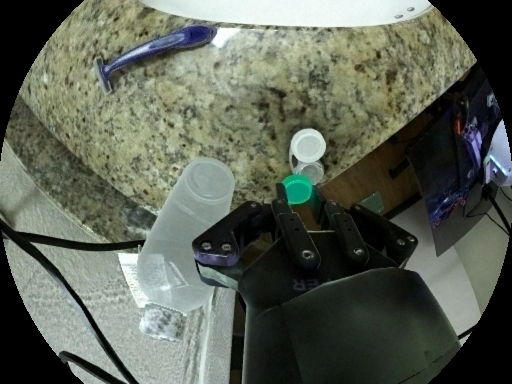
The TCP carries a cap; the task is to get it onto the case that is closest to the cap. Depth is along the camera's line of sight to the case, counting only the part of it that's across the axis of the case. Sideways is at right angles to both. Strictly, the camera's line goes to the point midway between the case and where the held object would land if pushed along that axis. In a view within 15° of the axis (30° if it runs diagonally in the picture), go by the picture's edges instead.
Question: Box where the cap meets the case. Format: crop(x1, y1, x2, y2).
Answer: crop(250, 130, 350, 230)
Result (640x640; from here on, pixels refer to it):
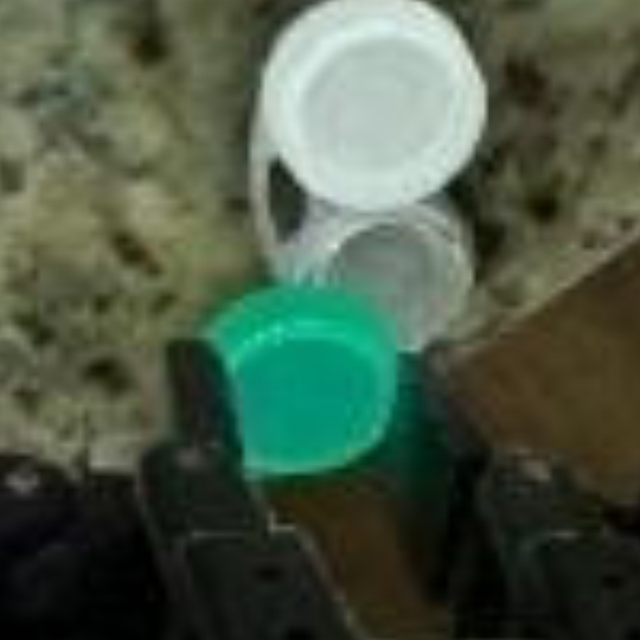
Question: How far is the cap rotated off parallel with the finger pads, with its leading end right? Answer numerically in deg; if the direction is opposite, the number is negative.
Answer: 0
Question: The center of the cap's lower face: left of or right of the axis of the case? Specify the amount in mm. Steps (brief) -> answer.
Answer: Leading end at (294, 366), case at (387, 291)
Gap along the axis ≈ 9.2 mm
Pushed straight on, it lands at (285, 329)
Its miss has a component of 108.4 px left
Scale that way ≈ 6.34 px/mm
Offset = 108.4 / 6.34 = 17.1 mm
=> 17.1 mm left
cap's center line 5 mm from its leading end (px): (299, 387)
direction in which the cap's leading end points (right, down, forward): [0.04, -0.66, 0.75]
